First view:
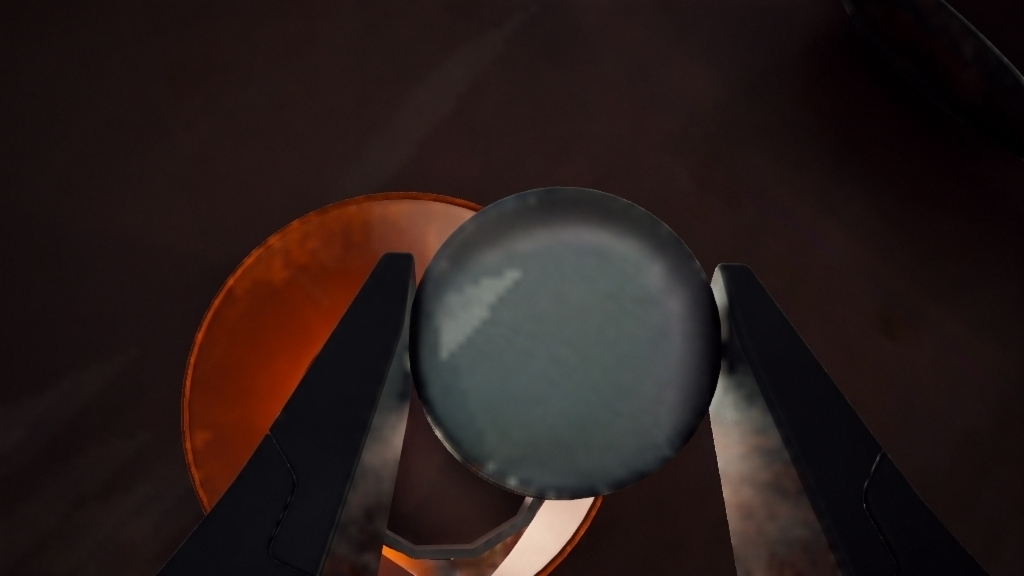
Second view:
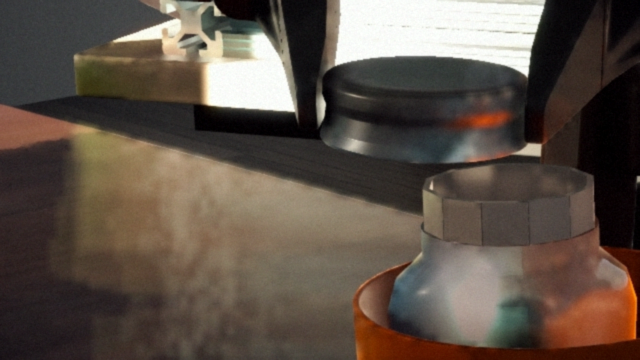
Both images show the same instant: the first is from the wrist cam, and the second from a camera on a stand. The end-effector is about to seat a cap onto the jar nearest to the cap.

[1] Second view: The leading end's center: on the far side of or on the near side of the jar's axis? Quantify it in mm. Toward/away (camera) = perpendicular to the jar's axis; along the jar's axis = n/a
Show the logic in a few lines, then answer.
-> Leading end at [424, 138], jar at [508, 182]
Gap along the axis ≈ 12.3 mm
Pushed straight on, it lands at [426, 197]
Its miss has a component of 12.7 px to the near side
Scale that way ≈ 1.14 px/mm
Offset = 12.7 / 1.14 = 11.1 mm
Answer: Near side, 11.1 mm
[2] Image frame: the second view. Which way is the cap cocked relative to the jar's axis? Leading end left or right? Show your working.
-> Leading end at [424, 138]
10 mm back along its center line: [425, 89]
If it were straight, that would be at [422, 89]
The difference has a component of 3.2 px right
At about 5.0 px/mm, that's 3.2 / 5.0 = 0.6 mm
Its back end leans asin(0.6 / 10) = 3° that way, so its leading end points left
Answer: Left
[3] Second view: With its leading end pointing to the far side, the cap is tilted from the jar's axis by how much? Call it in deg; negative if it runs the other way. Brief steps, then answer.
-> If it were straight, the cap would be seen about 78° from end-on
It's seen about 76° from end-on
Its back end leans 78 - 76 = 2° to the near side, so its leading end points to the far side
Answer: 2
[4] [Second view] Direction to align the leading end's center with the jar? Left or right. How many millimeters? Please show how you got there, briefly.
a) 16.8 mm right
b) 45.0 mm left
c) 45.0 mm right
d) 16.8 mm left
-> Leading end at [424, 138], jar at [508, 182]
Gap along the axis ≈ 12.3 mm
Pushed straight on, it lands at [426, 197]
Its miss has a component of 82.2 px left
Scale that way ≈ 4.89 px/mm
Offset = 82.2 / 4.89 = 16.8 mm
Answer: a
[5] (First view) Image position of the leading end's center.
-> [558, 350]
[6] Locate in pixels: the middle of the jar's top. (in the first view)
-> [443, 440]
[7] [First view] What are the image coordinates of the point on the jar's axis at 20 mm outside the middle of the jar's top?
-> [449, 435]
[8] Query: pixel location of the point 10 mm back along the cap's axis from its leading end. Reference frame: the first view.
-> [564, 339]
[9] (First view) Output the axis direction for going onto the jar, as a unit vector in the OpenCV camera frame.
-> [-0.10, 0.18, 0.98]
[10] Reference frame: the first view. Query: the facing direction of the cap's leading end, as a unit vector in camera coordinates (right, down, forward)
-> [-0.04, 0.20, 0.98]
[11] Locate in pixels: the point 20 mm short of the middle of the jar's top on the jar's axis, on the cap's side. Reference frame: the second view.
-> [505, 87]
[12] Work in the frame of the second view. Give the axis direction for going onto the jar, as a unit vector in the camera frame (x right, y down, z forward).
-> [0.05, 0.97, 0.23]
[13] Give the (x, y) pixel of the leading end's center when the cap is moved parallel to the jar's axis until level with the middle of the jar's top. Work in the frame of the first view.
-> [546, 359]
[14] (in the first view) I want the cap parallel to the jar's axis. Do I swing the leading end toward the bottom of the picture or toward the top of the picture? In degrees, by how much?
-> Up, 1°
